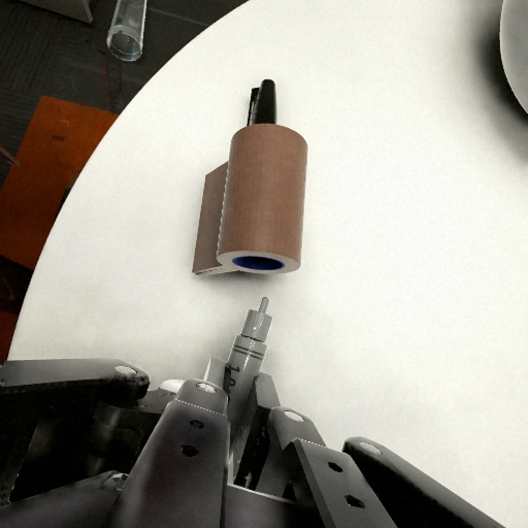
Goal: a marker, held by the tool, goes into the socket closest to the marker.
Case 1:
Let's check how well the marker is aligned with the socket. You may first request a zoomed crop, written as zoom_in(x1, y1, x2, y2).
zoom_in(150, 230, 350, 430)
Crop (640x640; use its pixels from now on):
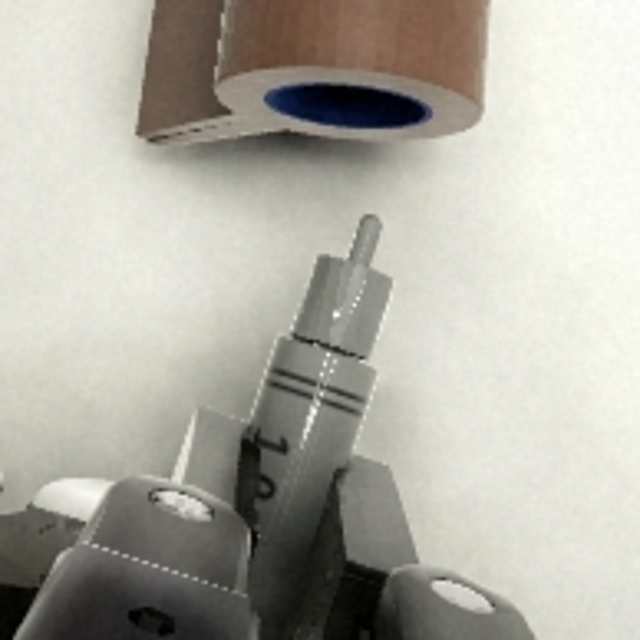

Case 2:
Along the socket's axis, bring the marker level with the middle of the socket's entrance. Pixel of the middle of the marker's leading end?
(382, 117)

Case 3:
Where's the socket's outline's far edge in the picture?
(347, 126)

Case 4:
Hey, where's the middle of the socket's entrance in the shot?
(348, 107)

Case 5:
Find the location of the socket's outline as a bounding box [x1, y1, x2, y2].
[271, 85, 425, 127]

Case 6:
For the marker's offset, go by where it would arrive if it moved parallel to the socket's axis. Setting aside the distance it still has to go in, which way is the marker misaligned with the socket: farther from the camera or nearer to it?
Farther

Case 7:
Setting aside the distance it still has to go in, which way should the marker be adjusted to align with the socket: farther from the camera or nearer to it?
Nearer

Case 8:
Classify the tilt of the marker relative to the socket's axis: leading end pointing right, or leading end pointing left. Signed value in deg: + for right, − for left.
+13

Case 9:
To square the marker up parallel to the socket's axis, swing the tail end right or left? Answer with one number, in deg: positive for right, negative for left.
+13

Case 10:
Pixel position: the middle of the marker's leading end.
(374, 214)

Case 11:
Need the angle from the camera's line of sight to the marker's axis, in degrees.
80

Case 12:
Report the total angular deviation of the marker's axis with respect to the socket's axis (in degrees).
13
